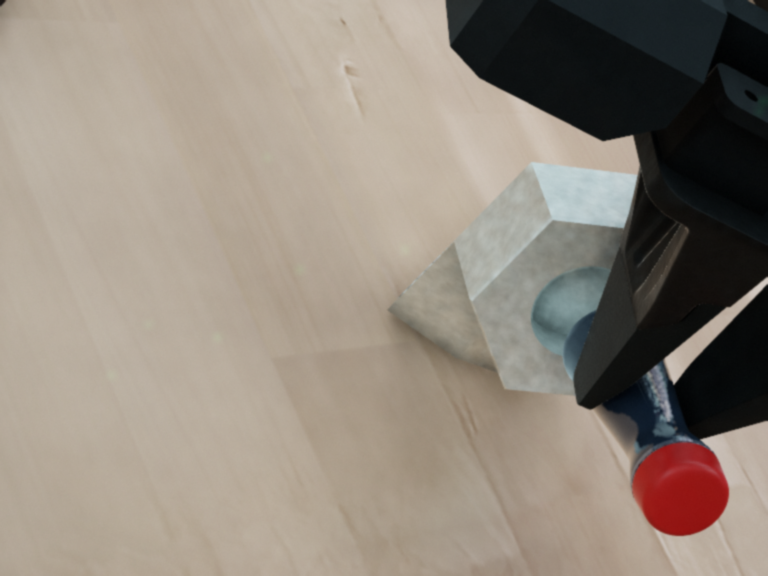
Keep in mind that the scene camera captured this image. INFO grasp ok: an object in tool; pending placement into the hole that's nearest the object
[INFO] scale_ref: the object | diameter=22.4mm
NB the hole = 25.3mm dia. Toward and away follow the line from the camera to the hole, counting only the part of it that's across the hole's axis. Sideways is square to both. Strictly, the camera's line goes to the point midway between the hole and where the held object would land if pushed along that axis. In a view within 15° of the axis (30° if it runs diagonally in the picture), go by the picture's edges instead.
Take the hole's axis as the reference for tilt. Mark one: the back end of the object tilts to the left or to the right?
right
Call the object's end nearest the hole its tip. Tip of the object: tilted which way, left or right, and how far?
3.4° to the left
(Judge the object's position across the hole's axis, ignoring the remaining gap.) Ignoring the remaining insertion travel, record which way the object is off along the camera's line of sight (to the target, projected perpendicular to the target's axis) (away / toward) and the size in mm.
Away, 7 mm
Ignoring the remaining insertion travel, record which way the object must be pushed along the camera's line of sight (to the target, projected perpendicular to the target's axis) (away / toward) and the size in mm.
Toward, 7 mm
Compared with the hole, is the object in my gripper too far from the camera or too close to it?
It's too far from the camera.
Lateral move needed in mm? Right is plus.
-2 mm
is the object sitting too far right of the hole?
yes
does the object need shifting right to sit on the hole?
no
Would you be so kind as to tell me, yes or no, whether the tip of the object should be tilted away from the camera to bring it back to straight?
No
